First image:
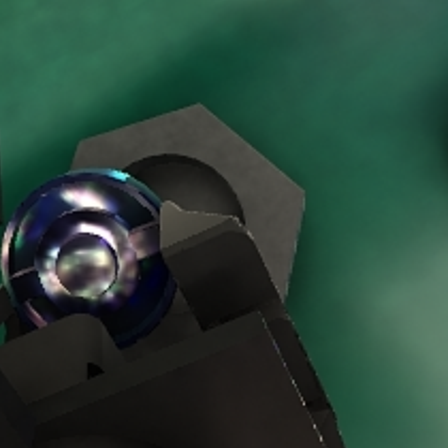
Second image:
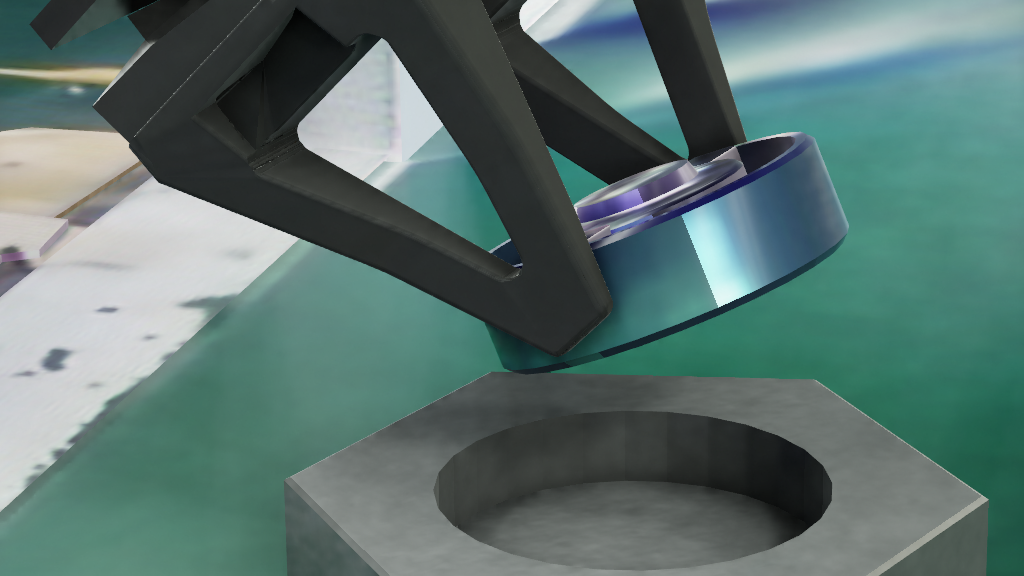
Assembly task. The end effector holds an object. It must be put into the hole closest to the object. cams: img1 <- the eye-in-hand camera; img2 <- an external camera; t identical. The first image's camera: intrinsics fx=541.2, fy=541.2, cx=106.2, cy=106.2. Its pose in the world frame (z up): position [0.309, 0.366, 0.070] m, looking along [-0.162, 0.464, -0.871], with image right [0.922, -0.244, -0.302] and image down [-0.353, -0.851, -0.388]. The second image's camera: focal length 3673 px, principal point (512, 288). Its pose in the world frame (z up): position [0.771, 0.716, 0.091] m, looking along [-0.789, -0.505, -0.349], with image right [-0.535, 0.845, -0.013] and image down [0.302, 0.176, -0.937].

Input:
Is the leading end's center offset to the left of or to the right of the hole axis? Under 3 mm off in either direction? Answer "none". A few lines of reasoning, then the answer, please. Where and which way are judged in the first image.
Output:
Leading end at (96, 250), hole at (164, 229)
Gap along the axis ≈ 24.5 mm
Pushed straight in, it lands at (114, 259)
Its miss has a component of 50.5 px to the left
Scale that way ≈ 2.26 px/mm
Offset = 50.5 / 2.26 = 22.3 mm
=> Left
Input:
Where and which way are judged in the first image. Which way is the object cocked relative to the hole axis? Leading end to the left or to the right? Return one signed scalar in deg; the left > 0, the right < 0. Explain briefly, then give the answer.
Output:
Leading end at (96, 250)
20 mm back along its center line: (86, 264)
If it were straight, that would be at (78, 241)
The difference has a component of 6.8 px to the right
At about 2.63 px/mm, that's 6.8 / 2.63 = 2.6 mm
Its tail end leans asin(2.6 / 20) = 7° that way, so its leading end points to the left
=> 7
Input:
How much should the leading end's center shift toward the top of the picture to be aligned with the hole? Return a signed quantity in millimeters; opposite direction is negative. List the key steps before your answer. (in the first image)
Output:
Leading end at (96, 250), hole at (164, 229)
Gap along the axis ≈ 24.5 mm
Pushed straight in, it lands at (114, 259)
Its miss has a component of 27.1 px toward the bottom of the picture
Scale that way ≈ 2.37 px/mm
Offset = 27.1 / 2.37 = 11.4 mm
=> 11.4
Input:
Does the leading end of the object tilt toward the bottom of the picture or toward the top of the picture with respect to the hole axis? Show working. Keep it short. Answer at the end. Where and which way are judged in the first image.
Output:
Leading end at (96, 250)
20 mm back along its center line: (86, 264)
If it were straight, that would be at (78, 241)
The difference has a component of 22.7 px toward the bottom of the picture
At about 2.86 px/mm, that's 22.7 / 2.86 = 7.9 mm
Its tail end leans asin(7.9 / 20) = 23° that way, so its leading end points toward the top of the picture
=> Up
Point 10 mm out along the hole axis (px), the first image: (159, 224)
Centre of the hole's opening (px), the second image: (632, 486)
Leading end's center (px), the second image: (677, 302)
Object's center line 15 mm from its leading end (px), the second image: (646, 223)
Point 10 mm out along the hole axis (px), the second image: (632, 432)
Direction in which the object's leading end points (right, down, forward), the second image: [0.38, 0.92, 0.13]
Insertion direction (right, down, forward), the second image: [0.01, 0.94, 0.35]
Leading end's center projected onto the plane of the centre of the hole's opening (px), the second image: (677, 432)
